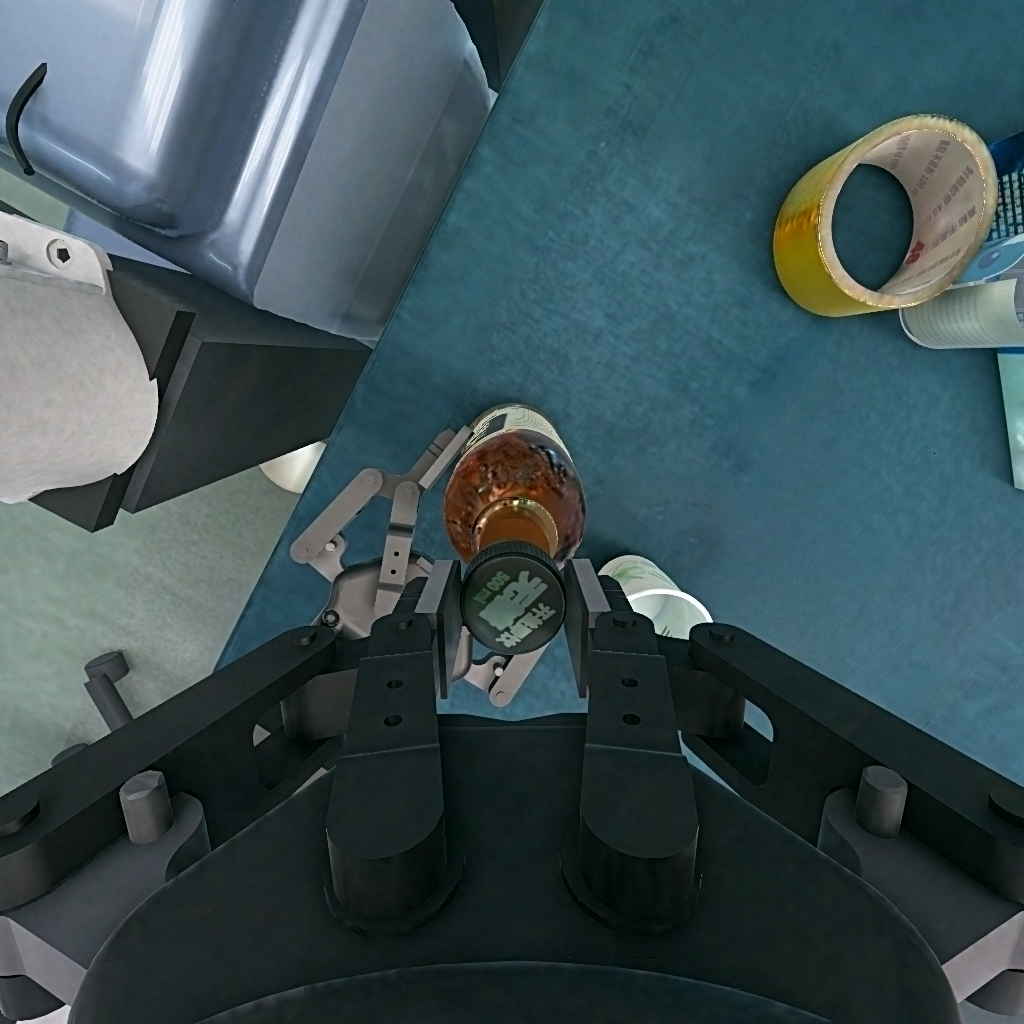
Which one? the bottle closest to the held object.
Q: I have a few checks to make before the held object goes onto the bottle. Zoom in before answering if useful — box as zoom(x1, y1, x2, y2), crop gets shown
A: zoom(390, 500, 590, 700)
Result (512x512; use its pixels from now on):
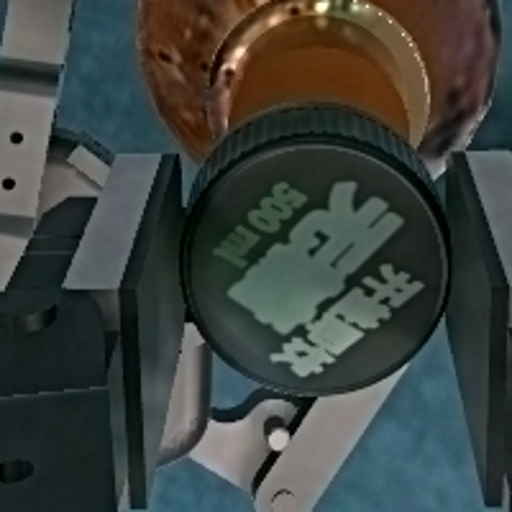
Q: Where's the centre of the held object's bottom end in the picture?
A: (313, 225)
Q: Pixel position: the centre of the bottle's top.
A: (318, 134)
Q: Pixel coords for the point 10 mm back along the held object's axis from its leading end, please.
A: (313, 250)
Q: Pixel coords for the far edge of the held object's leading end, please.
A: (304, 346)
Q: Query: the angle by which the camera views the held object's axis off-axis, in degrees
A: 17
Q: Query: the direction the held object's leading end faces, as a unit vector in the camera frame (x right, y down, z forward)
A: [0.00, -0.16, 0.99]
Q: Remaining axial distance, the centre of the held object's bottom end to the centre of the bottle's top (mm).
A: 24.8 mm
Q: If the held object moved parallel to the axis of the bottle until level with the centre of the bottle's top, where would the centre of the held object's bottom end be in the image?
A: (318, 151)
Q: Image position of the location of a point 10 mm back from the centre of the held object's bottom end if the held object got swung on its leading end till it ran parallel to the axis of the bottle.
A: (310, 260)
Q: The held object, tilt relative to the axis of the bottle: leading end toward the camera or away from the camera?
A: Away
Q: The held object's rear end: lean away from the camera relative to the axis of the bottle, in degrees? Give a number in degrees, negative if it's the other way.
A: -7
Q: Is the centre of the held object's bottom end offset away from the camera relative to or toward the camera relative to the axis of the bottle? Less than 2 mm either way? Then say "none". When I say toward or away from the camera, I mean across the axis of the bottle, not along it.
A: Away
